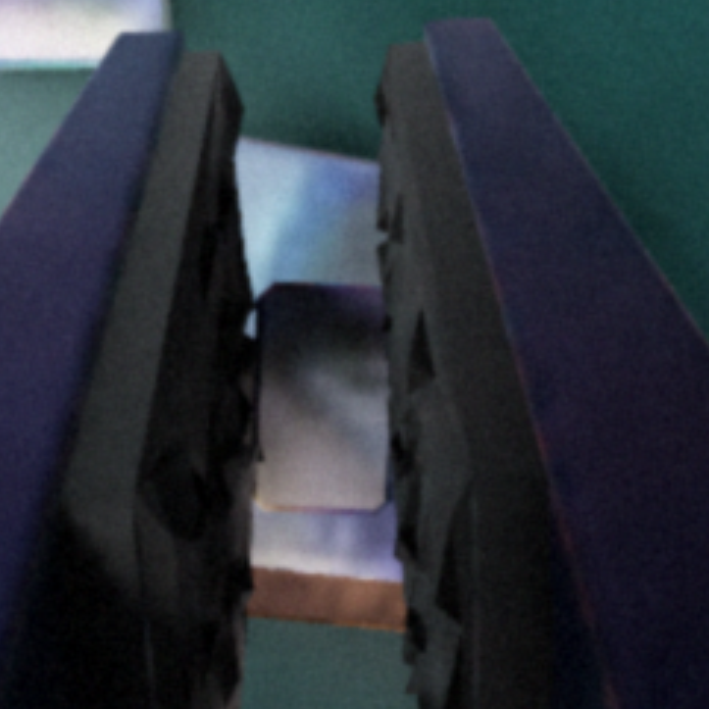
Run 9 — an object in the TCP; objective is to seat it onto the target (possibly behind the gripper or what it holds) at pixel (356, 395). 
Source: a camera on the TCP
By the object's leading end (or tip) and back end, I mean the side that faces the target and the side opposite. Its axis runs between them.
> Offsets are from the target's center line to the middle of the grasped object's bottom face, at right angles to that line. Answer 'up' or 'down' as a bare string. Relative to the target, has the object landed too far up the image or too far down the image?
up
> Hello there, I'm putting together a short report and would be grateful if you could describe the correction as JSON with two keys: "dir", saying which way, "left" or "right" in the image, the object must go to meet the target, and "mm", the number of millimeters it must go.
{"dir": "right", "mm": 2.2}
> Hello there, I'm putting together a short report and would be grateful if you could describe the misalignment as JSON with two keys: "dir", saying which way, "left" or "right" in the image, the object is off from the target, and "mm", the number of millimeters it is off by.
{"dir": "left", "mm": 2.2}
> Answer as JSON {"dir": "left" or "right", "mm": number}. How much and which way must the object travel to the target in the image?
{"dir": "right", "mm": 2.2}
